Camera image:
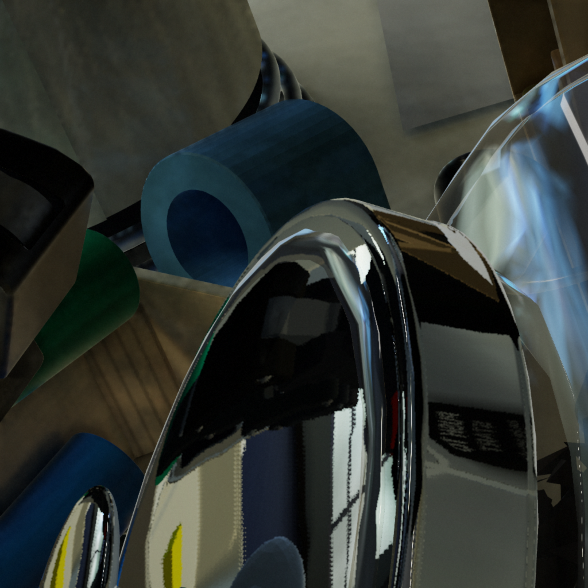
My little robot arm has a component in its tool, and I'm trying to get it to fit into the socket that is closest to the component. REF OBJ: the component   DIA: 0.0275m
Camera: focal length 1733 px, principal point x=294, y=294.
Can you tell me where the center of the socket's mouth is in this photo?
x=206, y=240
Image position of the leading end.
x=99, y=275
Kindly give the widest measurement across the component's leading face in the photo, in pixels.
106 px
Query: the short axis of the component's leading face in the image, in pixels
67 px
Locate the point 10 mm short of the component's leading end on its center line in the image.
x=74, y=292
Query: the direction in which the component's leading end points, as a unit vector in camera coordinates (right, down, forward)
[0.56, -0.46, 0.70]
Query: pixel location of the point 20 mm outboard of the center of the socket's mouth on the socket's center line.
x=156, y=268
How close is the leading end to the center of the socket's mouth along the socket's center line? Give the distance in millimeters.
36.3 mm
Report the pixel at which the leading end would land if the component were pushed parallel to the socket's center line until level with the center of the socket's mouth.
x=193, y=224
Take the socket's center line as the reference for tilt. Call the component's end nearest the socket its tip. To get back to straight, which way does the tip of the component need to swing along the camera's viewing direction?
Toward the camera
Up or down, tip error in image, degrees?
Up 6°
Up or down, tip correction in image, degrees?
Down 6°
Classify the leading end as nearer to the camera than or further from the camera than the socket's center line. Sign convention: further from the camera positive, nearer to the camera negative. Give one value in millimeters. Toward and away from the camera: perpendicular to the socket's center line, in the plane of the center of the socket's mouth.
1.6
